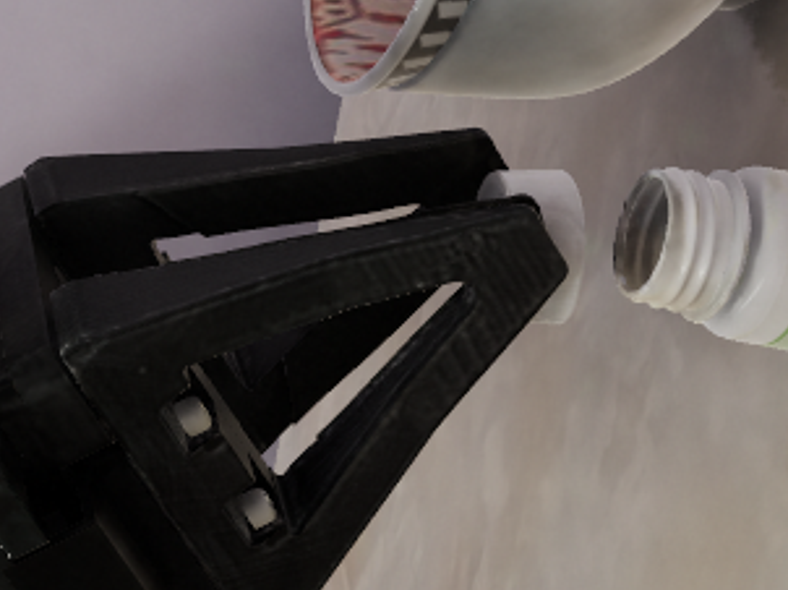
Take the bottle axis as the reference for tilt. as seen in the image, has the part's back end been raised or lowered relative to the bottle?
it's been lowered.
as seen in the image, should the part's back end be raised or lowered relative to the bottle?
it should be raised.
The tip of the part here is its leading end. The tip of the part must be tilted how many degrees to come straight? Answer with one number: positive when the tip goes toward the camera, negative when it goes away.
-3°
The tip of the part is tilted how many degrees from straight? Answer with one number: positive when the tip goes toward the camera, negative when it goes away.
+3°
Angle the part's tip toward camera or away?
away
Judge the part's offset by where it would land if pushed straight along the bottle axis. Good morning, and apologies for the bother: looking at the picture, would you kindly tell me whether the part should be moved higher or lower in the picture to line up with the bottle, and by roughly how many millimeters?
Higher, by 4.7 mm
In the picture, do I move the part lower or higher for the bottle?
Move it higher in the picture.
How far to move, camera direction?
8.1 mm toward the camera.
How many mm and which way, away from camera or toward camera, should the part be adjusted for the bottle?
8.1 mm toward the camera.
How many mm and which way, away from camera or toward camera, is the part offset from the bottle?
8.1 mm away from the camera.
